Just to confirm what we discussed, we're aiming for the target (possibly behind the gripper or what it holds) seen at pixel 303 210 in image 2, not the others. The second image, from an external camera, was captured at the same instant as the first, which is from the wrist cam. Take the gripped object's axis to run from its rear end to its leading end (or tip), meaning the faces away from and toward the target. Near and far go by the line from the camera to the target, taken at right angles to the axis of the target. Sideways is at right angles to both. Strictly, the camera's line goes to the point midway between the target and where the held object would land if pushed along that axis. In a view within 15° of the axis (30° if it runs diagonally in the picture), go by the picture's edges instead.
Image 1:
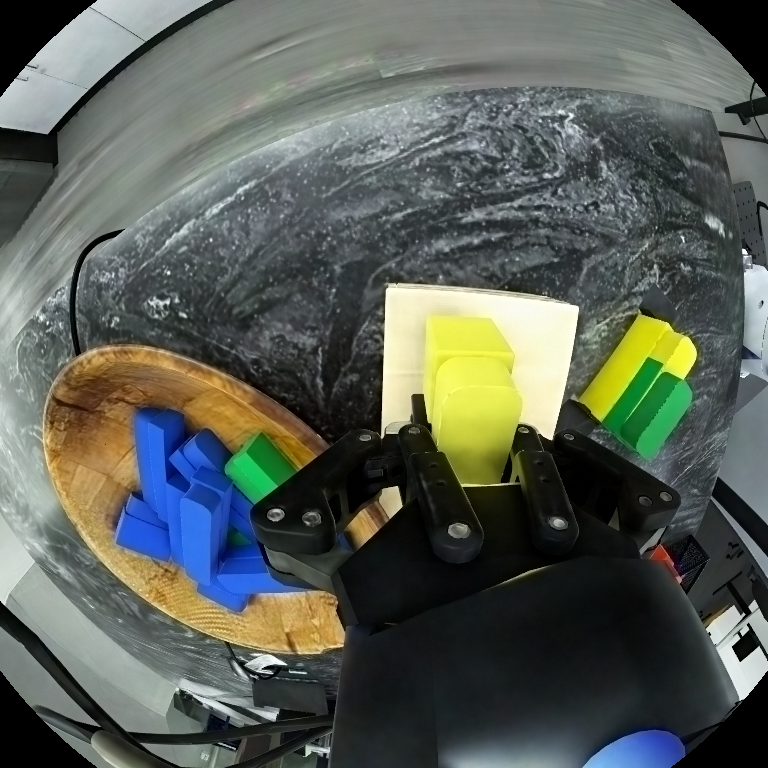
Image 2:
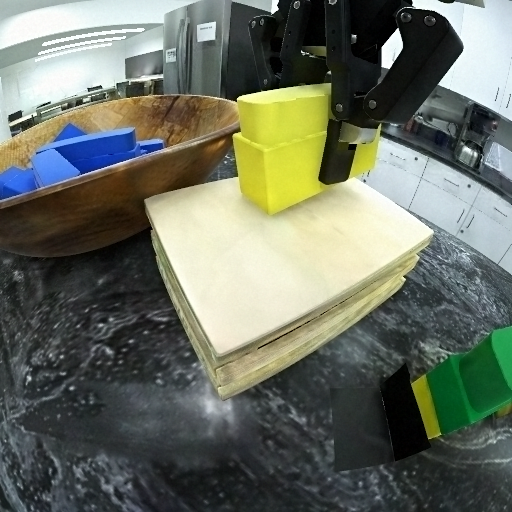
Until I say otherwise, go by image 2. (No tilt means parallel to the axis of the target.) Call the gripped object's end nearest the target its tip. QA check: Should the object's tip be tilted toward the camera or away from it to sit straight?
The tip should be tilted 8° toward the camera.
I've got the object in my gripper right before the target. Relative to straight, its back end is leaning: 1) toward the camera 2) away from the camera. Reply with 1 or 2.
1
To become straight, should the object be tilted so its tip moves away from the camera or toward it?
It should be tilted so its tip moves toward the camera.
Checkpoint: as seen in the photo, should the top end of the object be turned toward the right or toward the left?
right
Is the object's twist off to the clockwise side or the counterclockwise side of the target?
counterclockwise
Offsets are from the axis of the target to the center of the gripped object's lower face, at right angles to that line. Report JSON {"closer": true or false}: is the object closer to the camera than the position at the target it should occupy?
{"closer": false}
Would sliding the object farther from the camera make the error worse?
Yes
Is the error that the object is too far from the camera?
Yes
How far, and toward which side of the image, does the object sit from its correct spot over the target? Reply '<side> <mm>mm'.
right 2.5mm
